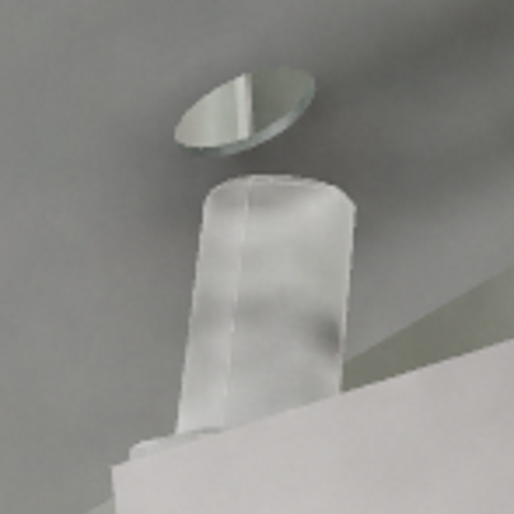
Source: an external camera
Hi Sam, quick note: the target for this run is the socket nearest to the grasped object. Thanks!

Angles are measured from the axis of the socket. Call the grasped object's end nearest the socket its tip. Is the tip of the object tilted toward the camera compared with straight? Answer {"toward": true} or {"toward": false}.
{"toward": true}
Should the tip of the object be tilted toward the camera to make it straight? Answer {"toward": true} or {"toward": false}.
{"toward": false}
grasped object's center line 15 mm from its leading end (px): [261, 397]
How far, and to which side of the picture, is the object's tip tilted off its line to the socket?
29.2° to the right
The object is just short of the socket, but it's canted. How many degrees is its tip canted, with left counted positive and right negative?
-29.2°
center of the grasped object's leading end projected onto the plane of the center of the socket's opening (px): [241, 112]
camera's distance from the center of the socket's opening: 13.3 cm
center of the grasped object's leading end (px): [281, 196]
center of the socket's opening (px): [245, 112]
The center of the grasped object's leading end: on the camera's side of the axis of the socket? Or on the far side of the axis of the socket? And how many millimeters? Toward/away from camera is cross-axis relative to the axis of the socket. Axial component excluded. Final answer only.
0 mm
